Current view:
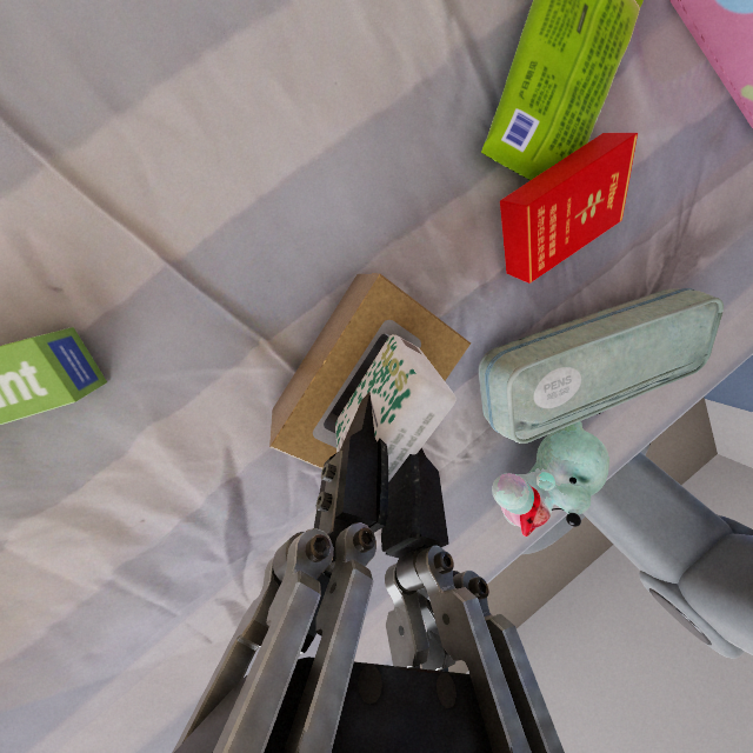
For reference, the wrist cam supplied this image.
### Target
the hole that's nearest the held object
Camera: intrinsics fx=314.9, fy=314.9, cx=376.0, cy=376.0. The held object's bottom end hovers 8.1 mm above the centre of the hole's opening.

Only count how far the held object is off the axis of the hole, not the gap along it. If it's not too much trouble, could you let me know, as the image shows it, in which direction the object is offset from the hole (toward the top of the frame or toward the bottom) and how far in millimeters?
Toward the top of the frame, 3.8 mm
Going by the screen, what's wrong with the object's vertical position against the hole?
It's high
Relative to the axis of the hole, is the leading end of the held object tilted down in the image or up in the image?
Up
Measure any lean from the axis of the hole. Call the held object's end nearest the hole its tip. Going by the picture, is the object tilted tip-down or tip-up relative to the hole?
tip-up
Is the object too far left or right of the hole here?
right
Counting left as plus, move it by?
2.2 mm
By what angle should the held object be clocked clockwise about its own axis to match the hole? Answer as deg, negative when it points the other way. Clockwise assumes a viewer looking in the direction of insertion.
5
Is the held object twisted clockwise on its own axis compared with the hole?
No
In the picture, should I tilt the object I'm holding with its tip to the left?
Yes
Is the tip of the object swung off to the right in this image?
Yes.
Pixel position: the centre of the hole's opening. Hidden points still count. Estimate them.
(367,388)
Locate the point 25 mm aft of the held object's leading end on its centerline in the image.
(384,413)
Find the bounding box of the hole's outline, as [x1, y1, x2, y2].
[321, 331, 413, 441]
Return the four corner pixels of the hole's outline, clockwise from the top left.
(383,331), (413,351), (352,441), (321,426)
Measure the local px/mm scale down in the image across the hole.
1.8
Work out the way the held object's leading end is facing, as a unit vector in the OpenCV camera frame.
[-0.15, -0.44, 0.89]
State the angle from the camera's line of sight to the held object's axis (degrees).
29
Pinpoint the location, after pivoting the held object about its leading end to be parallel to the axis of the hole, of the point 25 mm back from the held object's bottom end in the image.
(391,405)
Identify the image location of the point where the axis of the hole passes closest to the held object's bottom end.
(371,394)
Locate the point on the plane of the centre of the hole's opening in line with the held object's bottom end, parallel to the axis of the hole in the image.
(371,381)
